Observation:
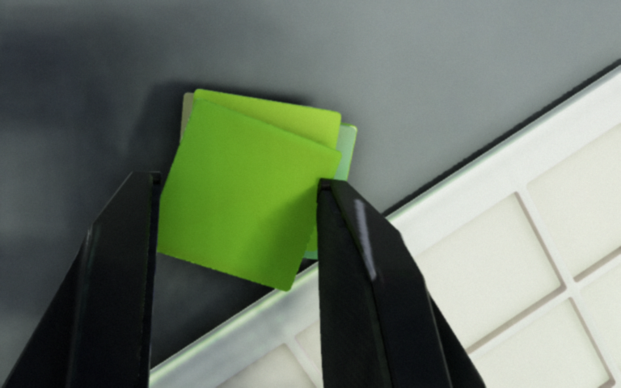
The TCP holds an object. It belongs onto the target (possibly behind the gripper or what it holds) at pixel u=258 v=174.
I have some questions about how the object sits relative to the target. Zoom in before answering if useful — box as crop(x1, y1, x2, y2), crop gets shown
crop(60, 0, 420, 360)
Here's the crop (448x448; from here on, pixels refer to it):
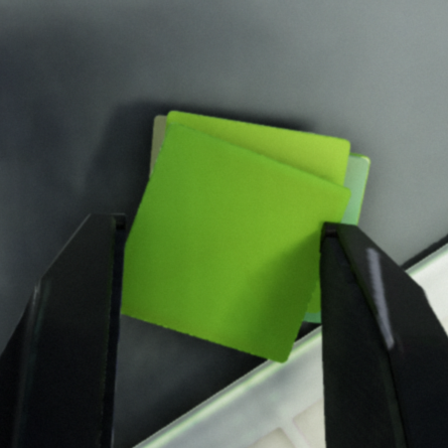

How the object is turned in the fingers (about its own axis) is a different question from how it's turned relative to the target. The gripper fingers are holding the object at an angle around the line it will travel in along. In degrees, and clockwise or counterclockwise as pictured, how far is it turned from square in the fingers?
15 degrees, clockwise

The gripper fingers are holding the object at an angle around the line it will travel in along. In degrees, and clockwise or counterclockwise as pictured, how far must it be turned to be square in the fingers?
15 degrees, counterclockwise

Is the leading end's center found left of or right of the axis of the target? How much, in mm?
Left, 3 mm

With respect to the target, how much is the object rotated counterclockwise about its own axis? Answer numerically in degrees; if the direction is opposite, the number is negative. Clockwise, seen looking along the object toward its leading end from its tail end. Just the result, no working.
-12

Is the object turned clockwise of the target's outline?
Yes.

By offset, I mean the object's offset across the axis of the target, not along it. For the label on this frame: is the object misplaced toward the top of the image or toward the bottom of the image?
Bottom

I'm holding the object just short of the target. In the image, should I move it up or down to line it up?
up

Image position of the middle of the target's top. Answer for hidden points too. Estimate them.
(247, 217)

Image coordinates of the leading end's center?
(228, 243)

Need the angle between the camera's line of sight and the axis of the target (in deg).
12°

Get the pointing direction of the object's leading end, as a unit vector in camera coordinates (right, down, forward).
[-0.22, -0.16, 0.96]

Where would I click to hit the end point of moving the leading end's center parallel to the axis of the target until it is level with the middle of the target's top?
(226, 237)
